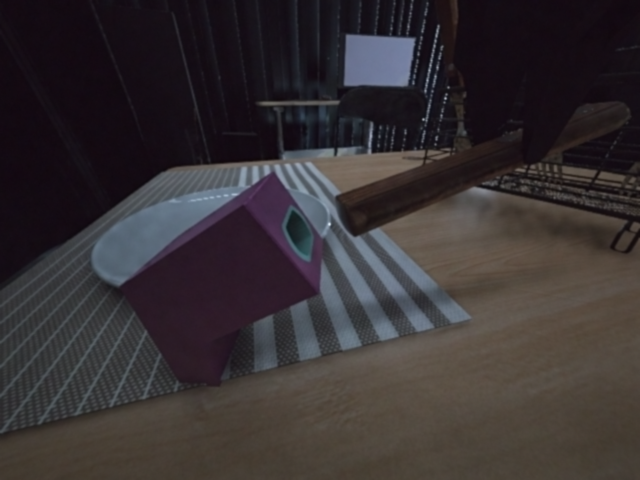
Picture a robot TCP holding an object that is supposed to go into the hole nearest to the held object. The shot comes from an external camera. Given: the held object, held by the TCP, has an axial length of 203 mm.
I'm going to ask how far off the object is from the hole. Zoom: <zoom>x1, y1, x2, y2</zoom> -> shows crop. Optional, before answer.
<zoom>200, 0, 560, 360</zoom>
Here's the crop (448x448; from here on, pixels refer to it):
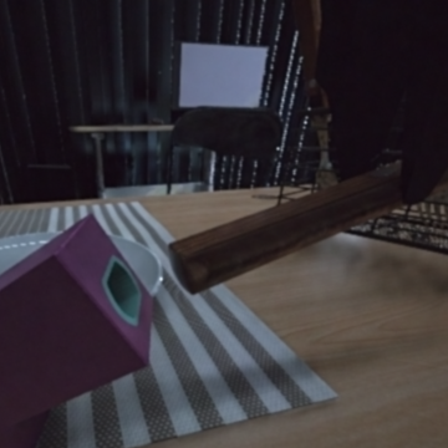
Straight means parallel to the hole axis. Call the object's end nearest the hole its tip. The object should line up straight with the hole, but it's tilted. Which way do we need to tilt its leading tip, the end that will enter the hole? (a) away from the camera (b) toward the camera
a
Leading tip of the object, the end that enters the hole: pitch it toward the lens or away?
Away
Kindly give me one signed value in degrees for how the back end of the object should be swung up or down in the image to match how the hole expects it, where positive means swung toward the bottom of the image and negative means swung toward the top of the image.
-8°
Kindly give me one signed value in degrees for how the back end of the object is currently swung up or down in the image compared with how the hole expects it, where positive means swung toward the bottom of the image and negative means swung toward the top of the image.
+8°
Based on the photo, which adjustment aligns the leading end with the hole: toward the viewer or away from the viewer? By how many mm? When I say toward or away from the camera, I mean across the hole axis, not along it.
2.0 mm toward
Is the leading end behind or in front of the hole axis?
behind
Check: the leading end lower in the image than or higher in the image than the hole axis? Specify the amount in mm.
2.3 mm lower
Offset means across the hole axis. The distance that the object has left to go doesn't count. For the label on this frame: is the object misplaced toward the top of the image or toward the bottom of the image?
Bottom
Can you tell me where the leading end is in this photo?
(173, 270)
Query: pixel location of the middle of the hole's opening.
(124, 288)
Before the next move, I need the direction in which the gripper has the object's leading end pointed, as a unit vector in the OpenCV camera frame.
[-0.94, 0.35, -0.01]
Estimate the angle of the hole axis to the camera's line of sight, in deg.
69
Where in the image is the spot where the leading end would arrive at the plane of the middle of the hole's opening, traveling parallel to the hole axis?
(130, 294)
